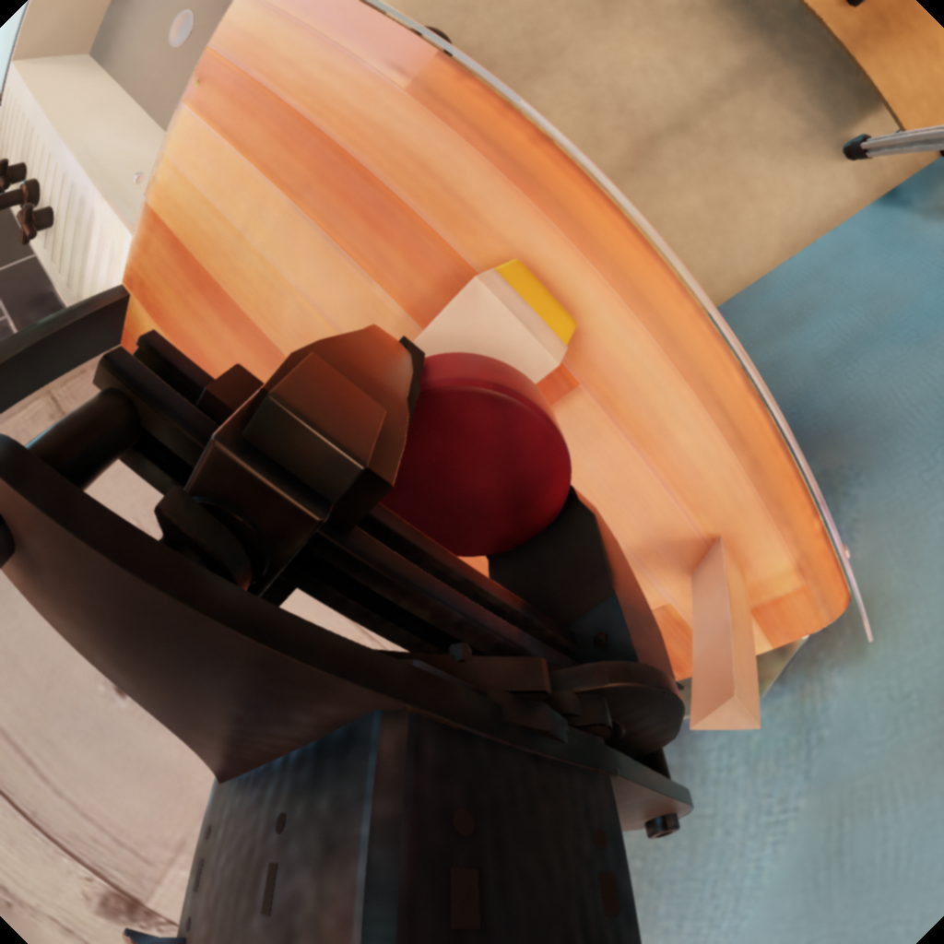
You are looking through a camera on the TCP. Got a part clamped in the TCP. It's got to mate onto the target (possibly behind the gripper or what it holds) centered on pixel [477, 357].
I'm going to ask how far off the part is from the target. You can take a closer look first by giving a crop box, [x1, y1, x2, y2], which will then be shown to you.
[340, 180, 710, 550]
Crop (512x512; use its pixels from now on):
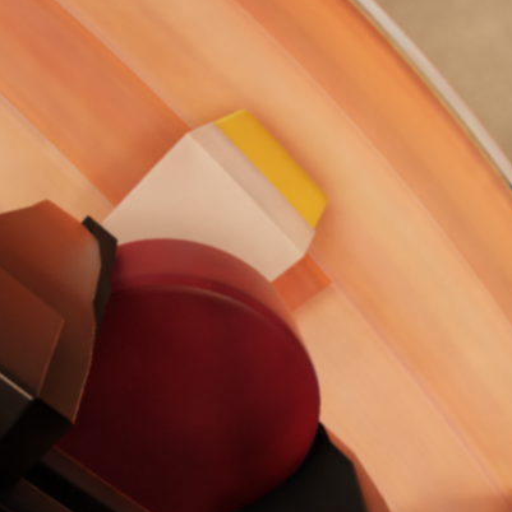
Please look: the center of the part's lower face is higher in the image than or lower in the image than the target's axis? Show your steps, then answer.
Leading end at (167, 359), target at (190, 245)
Gap along the axis ≈ 22.6 mm
Pushed straight on, it lands at (211, 300)
Its miss has a component of 52.5 px toward the bottom of the picture
Scale that way ≈ 5.08 px/mm
Offset = 52.5 / 5.08 = 10.3 mm
Answer: lower
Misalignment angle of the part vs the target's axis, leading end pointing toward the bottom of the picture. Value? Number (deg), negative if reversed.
-1
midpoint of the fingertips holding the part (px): (162, 378)
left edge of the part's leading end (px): (39, 357)
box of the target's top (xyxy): [86, 130, 305, 346]
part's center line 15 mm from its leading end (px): (160, 418)
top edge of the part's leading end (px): (165, 234)
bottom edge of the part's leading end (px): (169, 459)
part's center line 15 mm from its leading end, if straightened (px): (128, 413)
